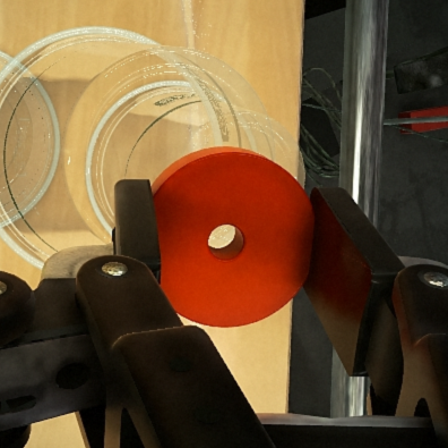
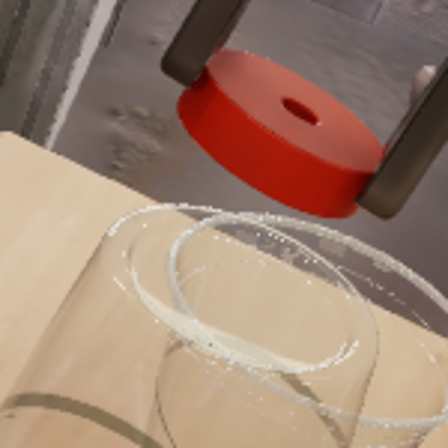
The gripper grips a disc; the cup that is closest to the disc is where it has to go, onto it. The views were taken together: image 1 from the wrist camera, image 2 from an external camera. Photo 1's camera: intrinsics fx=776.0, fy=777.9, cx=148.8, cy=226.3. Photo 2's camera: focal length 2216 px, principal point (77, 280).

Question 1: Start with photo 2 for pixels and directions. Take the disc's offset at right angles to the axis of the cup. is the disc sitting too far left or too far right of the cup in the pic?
too far left
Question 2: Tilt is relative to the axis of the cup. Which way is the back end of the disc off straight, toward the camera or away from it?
Away from the camera, by 8°.
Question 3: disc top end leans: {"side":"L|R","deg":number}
{"side":"R","deg":8}
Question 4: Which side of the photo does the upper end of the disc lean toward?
The right.
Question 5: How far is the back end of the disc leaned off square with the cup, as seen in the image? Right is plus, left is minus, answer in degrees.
8°
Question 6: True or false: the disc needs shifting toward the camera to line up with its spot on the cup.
True
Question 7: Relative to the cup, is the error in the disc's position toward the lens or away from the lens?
Away from the lens
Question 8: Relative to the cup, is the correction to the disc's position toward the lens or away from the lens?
Toward the lens
